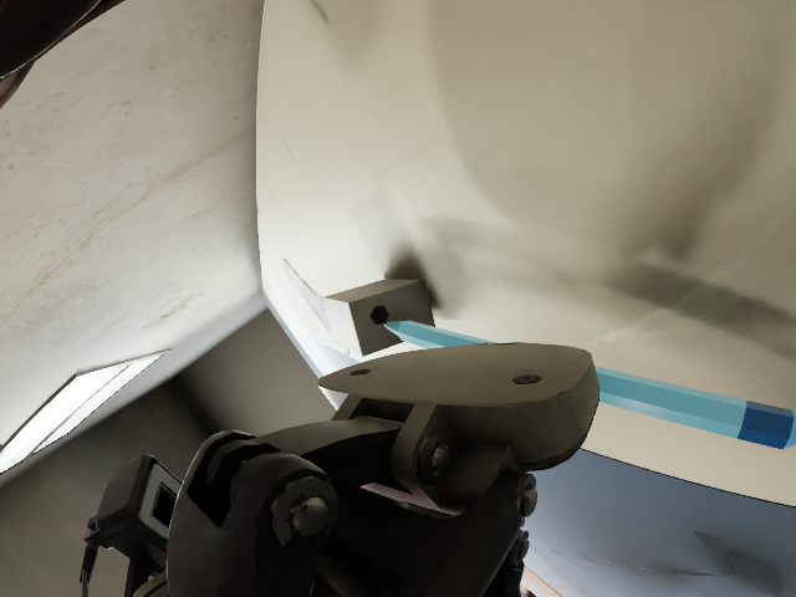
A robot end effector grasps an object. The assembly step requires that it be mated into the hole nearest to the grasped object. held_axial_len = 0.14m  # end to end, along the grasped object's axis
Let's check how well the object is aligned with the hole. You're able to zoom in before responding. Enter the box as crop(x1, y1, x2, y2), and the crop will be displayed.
crop(310, 250, 440, 380)
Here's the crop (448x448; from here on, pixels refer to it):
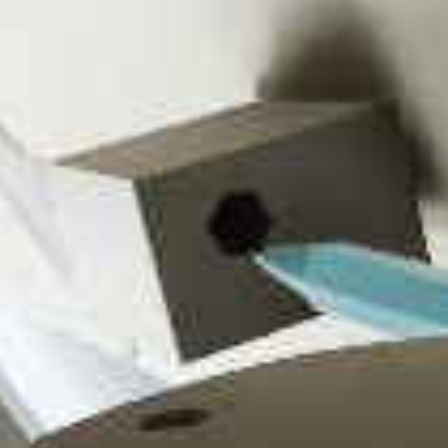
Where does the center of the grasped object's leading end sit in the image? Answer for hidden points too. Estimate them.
(255, 254)
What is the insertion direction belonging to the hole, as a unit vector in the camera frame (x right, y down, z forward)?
[-0.41, -0.05, 0.91]
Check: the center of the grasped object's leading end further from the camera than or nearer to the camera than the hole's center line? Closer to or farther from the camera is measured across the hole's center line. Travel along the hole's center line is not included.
nearer
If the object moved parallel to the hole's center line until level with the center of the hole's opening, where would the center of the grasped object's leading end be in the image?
(221, 243)
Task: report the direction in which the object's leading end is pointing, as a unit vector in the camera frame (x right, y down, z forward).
[-0.59, -0.11, 0.80]
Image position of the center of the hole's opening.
(240, 224)
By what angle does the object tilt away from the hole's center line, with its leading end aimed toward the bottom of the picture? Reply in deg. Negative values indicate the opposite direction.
0
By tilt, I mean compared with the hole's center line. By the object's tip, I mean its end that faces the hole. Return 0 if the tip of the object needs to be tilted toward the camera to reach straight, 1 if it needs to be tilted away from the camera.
1
